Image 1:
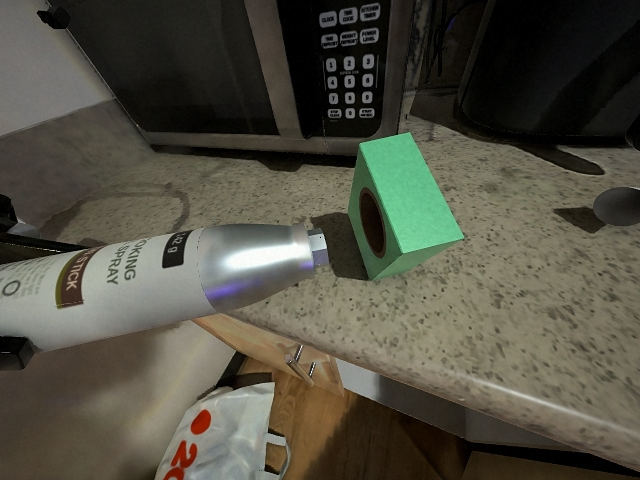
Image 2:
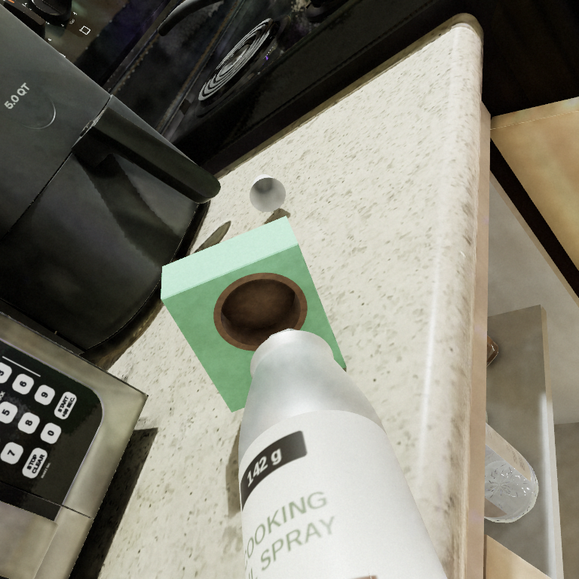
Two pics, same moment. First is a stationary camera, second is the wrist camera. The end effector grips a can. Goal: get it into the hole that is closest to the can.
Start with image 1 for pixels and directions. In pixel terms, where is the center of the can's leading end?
(324,246)
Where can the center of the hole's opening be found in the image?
(371,223)
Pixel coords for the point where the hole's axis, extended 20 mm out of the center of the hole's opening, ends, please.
(341,230)
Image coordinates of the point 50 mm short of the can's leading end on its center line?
(246,262)
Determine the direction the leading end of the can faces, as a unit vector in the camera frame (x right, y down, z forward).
[0.98, -0.19, 0.09]
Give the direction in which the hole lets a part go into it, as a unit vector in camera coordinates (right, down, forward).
[0.97, -0.24, 0.04]
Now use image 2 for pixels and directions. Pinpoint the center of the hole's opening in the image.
(261,313)
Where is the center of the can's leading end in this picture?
(288,351)
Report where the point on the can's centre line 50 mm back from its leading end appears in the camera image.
(307,432)
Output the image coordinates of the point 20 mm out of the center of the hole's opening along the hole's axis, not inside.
(267,337)
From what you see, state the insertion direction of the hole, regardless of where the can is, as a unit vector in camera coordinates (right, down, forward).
[-0.18, -0.53, 0.83]
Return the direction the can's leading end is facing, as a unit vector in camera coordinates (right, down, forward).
[-0.14, -0.49, 0.86]
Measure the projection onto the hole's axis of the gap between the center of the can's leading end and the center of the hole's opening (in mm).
34 mm
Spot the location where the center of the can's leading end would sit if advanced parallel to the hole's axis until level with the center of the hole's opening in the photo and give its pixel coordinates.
(276,309)
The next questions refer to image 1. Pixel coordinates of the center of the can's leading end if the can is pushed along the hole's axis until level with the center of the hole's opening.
(374,234)
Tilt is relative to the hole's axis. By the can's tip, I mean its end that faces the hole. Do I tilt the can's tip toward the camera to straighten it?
Yes.
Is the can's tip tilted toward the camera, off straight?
No.
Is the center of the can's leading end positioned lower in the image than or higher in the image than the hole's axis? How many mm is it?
Lower, 8 mm
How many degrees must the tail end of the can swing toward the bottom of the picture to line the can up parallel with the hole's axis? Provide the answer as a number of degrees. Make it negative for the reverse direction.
2
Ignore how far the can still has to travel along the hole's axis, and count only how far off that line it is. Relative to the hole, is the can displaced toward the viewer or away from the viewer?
Toward the viewer
